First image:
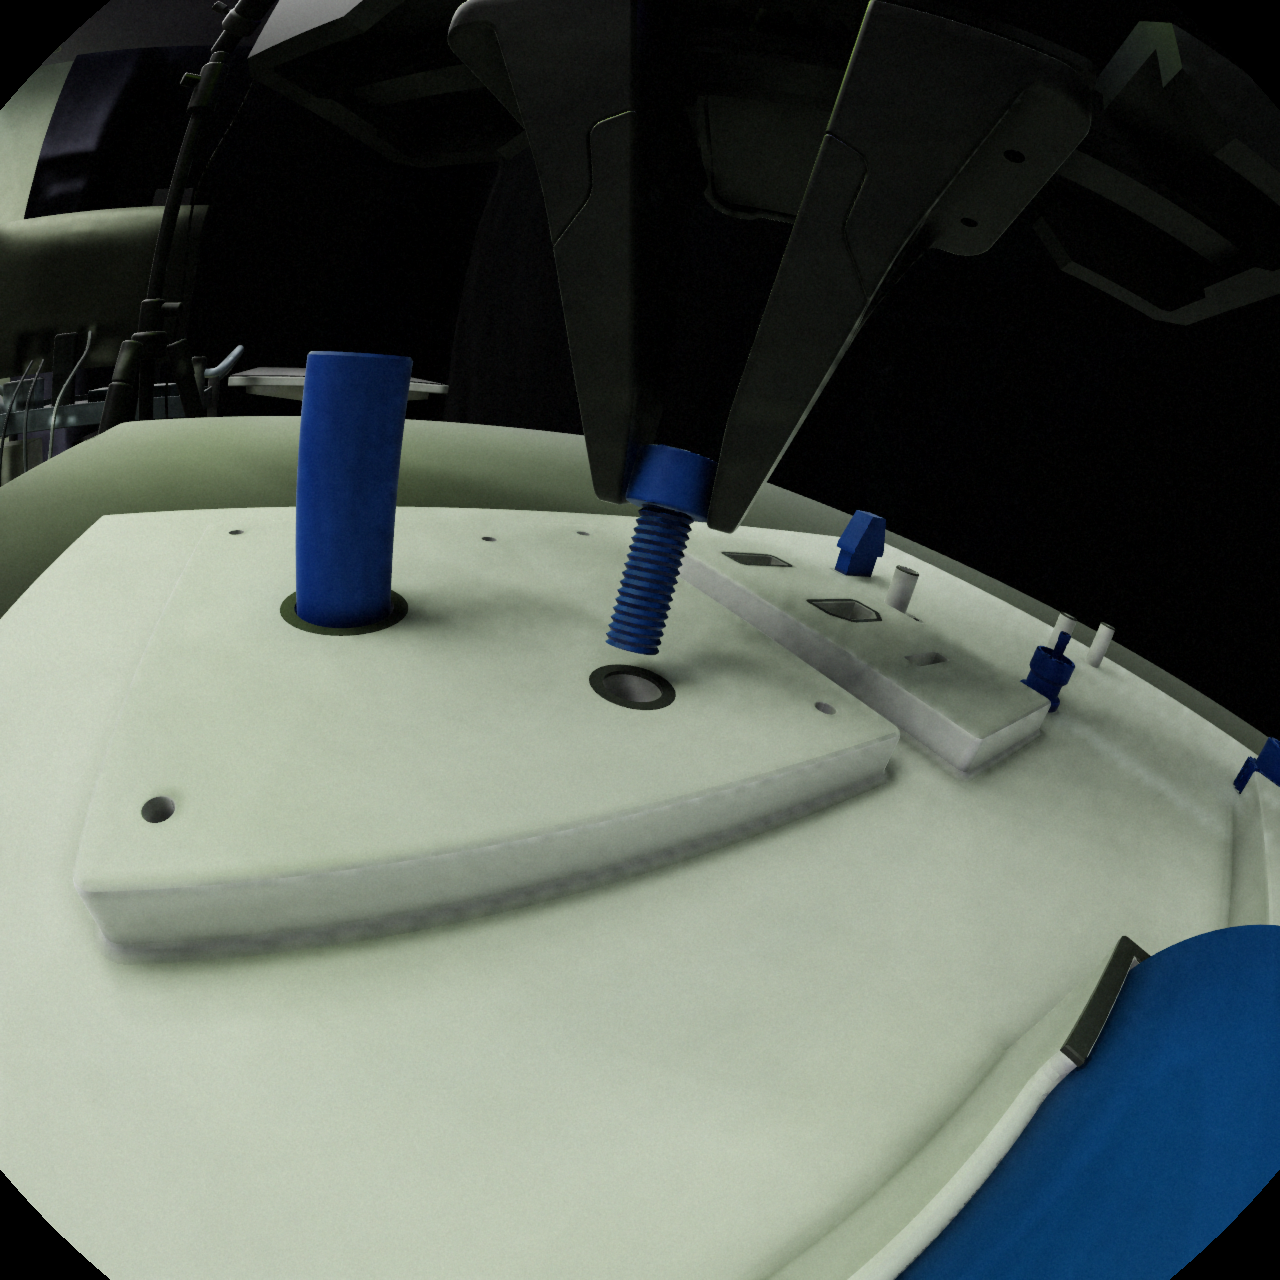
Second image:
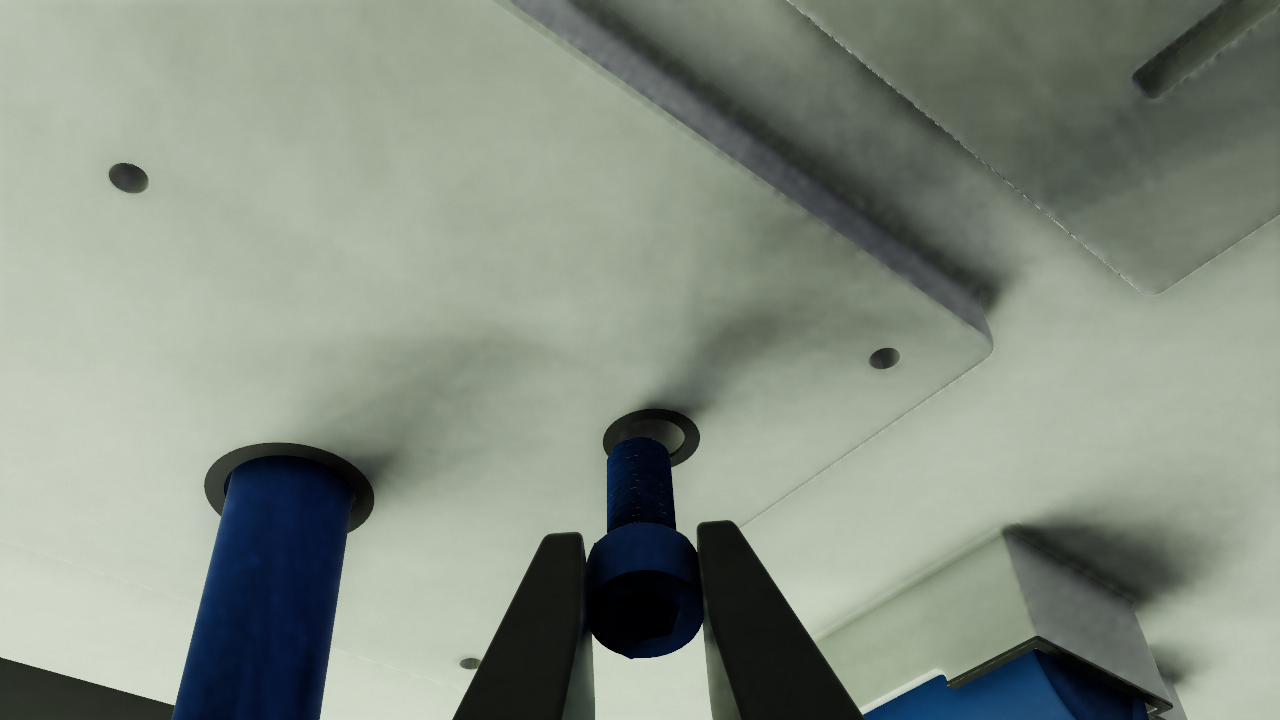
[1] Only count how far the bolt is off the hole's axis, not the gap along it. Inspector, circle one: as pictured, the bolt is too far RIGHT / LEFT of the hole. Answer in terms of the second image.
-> Left
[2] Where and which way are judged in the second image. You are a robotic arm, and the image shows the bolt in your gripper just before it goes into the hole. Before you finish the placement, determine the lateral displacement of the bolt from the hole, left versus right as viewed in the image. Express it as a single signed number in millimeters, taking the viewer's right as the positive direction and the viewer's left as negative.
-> -1.8 mm
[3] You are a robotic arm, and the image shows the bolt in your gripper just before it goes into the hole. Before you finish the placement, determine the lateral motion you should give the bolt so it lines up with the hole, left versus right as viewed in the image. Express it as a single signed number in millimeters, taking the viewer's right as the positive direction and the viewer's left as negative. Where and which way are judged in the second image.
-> +1.8 mm
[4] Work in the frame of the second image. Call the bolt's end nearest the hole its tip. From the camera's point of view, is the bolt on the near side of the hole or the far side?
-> The near side.
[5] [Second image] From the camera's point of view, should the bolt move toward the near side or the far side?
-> Toward the far side.
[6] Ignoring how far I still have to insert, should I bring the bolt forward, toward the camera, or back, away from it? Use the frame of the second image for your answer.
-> I should bring it back.
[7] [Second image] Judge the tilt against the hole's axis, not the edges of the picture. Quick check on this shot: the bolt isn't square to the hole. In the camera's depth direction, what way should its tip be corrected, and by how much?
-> Toward the camera, 16°
